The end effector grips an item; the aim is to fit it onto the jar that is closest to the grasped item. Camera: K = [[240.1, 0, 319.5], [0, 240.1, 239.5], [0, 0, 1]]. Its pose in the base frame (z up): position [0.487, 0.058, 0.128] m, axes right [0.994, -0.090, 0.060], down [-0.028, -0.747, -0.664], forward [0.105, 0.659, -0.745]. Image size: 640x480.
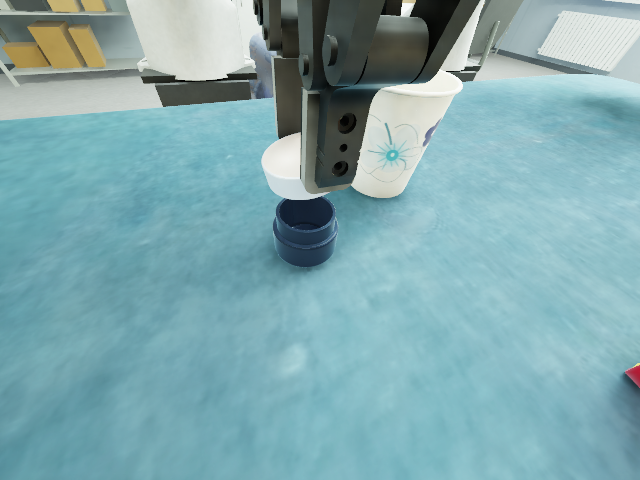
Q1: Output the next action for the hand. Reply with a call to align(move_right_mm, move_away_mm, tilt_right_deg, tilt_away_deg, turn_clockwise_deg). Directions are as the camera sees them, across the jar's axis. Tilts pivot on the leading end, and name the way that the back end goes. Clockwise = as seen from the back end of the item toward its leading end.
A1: align(0.1, 1.7, 11, 3, 0)

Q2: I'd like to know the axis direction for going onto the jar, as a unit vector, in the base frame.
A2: [0.00, 0.00, -1.00]

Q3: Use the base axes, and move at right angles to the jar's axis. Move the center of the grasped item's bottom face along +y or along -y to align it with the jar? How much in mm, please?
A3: 1.7 mm +y

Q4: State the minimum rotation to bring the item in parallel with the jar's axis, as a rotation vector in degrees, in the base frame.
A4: [-2, 11, 0]

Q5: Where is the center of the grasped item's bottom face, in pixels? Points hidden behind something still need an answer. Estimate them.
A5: (306, 173)

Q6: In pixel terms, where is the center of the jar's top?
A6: (306, 210)

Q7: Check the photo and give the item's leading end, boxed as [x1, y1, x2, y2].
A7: [268, 151, 345, 200]

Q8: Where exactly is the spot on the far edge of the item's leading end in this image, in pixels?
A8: (306, 152)

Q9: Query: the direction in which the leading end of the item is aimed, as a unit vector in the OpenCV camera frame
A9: [0.12, 0.62, 0.77]

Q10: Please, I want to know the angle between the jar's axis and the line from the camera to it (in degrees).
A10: 49

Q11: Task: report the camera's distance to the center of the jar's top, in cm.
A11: 14.5 cm

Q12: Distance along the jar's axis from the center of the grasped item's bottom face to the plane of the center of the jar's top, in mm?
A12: 26.6 mm

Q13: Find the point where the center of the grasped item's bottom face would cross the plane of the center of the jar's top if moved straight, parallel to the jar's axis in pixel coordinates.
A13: (305, 212)
